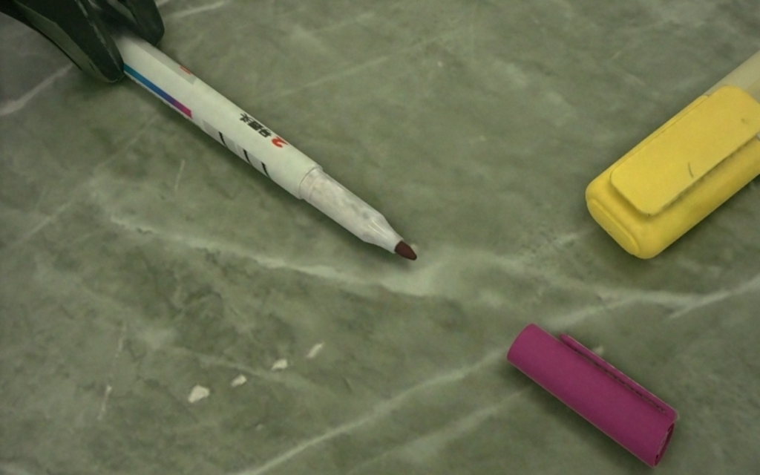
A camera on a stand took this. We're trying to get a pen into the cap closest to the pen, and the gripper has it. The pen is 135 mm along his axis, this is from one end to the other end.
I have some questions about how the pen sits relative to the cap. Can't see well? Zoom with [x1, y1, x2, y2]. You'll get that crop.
[290, 170, 580, 460]
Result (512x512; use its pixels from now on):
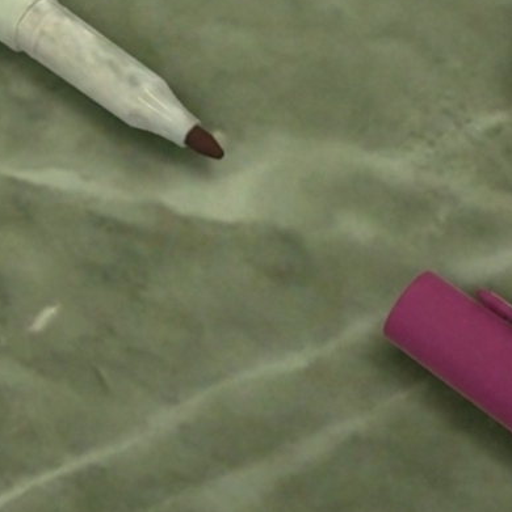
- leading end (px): [222, 156]
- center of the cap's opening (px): [407, 303]
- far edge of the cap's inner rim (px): [414, 308]
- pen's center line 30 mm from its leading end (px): [61, 41]
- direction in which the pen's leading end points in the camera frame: [0.76, 0.54, -0.37]
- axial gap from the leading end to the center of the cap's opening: 33.7 mm
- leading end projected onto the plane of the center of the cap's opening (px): [417, 294]
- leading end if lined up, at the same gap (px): [212, 164]
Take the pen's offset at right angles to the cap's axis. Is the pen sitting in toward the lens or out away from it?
out
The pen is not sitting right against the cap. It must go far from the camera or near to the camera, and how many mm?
Near to the camera, by 1.8 mm.
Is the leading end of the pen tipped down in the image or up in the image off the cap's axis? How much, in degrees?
down, 0.2°
